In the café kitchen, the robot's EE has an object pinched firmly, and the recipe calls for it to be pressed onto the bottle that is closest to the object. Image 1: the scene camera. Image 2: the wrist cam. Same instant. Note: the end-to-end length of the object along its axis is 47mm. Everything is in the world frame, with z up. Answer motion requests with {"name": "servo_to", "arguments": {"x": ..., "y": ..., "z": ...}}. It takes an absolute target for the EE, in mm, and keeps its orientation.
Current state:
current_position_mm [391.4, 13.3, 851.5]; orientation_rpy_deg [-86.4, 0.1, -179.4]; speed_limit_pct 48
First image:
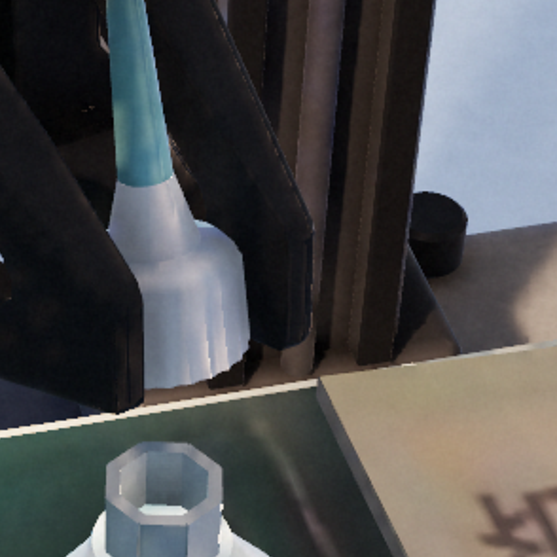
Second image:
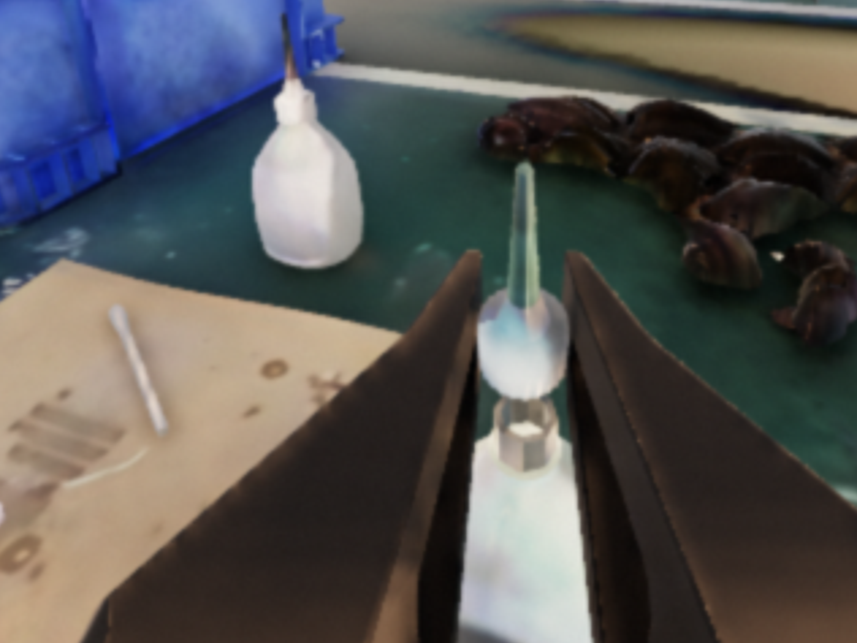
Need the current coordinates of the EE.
[391.4, 13.3, 851.5]
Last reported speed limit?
48%
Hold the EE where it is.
{"name": "servo_to", "arguments": {"x": 391.4, "y": 13.3, "z": 851.5}}
